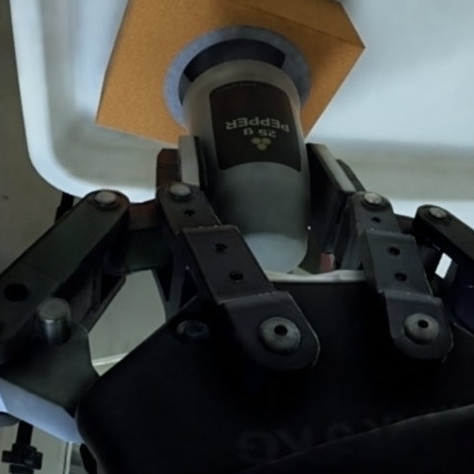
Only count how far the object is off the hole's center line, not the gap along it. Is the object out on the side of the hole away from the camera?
Yes
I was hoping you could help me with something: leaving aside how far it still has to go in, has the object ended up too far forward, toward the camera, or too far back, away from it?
back
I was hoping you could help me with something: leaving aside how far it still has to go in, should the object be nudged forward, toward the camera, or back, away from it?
forward
